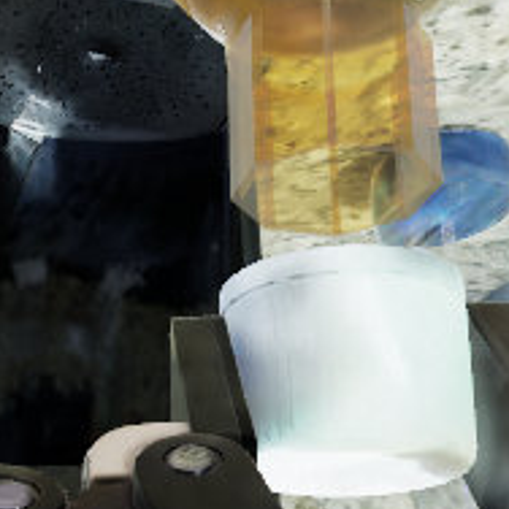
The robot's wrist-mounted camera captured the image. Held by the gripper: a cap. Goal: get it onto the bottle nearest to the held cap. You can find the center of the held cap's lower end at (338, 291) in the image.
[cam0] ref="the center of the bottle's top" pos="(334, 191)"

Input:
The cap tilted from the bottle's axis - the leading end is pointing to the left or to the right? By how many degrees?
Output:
right, 0.4°
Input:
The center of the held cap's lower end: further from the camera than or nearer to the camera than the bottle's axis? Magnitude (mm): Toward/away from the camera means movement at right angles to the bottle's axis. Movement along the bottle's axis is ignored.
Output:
further, 8 mm
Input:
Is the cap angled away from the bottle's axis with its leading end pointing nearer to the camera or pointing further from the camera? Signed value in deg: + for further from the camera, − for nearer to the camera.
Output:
-0.7
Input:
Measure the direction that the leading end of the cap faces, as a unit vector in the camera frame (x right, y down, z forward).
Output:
[0.03, -0.95, 0.30]
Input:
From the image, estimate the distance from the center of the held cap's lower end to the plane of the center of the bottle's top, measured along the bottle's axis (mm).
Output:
11 mm
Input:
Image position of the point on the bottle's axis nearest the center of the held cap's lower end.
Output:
(338, 266)
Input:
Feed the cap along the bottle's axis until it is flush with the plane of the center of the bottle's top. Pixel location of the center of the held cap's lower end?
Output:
(335, 219)
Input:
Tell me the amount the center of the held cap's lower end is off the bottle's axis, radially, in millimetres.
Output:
8 mm
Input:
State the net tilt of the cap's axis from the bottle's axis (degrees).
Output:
0.8°
